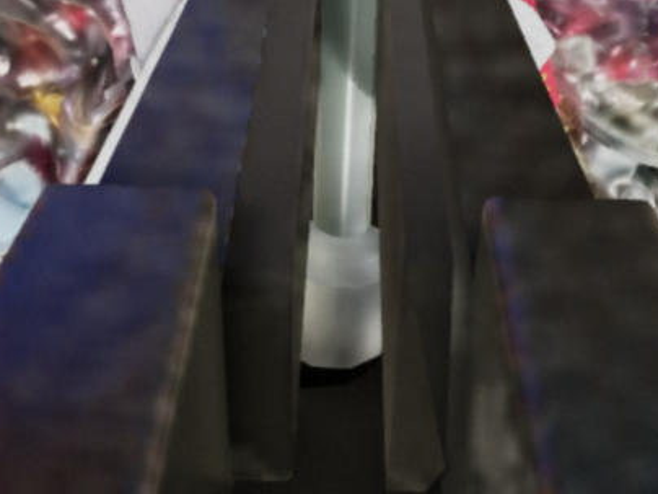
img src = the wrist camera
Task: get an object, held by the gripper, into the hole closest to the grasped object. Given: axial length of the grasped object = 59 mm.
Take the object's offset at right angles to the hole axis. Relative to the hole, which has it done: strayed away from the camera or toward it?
toward
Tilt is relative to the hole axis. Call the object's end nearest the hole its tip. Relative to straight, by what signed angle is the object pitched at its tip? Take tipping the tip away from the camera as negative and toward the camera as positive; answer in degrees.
+4.3°
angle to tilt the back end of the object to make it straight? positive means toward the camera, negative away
+4.3°
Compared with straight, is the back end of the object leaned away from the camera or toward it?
Away from the camera
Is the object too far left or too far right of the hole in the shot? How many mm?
Right, 1 mm
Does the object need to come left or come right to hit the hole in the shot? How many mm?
Left, 1 mm
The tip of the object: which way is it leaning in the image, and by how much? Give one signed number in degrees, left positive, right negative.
9.2°
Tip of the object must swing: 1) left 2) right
2
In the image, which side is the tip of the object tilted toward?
Left
